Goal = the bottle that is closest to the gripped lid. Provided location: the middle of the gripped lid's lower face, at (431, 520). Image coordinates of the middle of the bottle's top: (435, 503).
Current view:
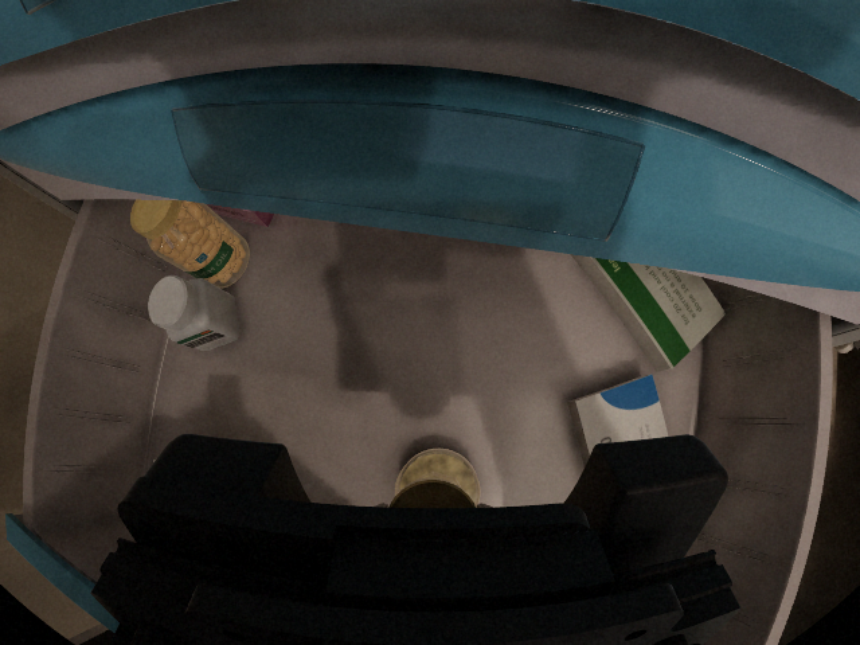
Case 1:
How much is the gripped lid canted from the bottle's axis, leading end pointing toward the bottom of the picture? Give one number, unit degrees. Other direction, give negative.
4.6
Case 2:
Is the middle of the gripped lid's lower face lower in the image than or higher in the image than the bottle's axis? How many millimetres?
0.5 mm higher
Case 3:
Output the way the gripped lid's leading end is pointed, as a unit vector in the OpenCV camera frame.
[-0.01, 0.29, 0.96]
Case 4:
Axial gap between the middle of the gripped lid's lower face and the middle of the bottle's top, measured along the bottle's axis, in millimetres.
Hard to tell when looking along the axis: about 22 to 44 mm. A side view would help.
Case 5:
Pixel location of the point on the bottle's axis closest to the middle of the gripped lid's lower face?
(432, 521)
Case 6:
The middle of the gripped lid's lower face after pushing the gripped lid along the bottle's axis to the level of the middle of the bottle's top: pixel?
(435, 502)
